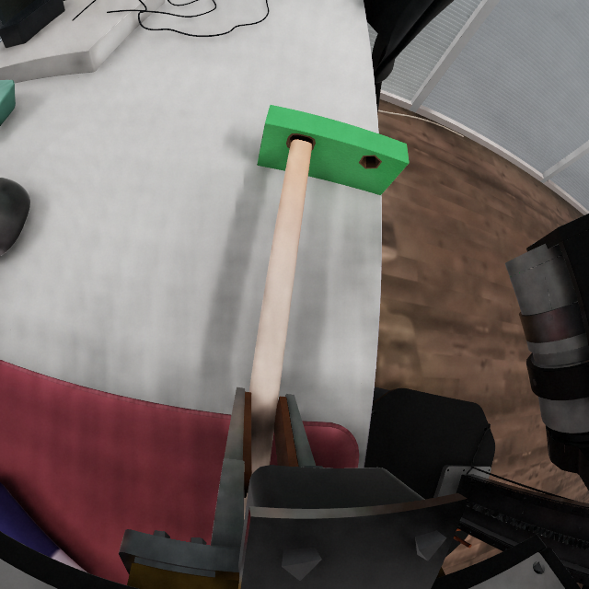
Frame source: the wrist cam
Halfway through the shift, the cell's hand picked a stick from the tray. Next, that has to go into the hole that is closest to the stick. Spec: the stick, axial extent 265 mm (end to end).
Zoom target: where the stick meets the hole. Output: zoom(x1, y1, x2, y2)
zoom(240, 110, 350, 220)
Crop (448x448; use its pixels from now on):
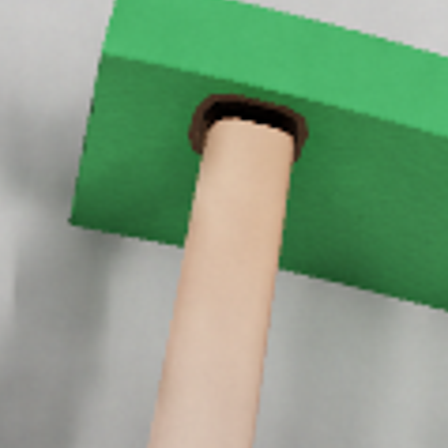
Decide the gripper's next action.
Move the stick 3 mm further from the camera. Then slide it straight in.
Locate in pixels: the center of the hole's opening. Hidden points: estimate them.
(247, 133)
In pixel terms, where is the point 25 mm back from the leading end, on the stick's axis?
(228, 267)
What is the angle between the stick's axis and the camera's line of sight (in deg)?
45
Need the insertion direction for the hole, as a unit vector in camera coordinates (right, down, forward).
[0.11, -0.96, 0.27]
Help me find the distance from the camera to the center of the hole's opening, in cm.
20.3 cm
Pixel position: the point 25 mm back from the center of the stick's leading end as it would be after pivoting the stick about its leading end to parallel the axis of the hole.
(230, 270)
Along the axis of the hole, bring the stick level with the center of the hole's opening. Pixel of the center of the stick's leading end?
(252, 122)
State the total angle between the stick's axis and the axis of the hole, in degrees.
2
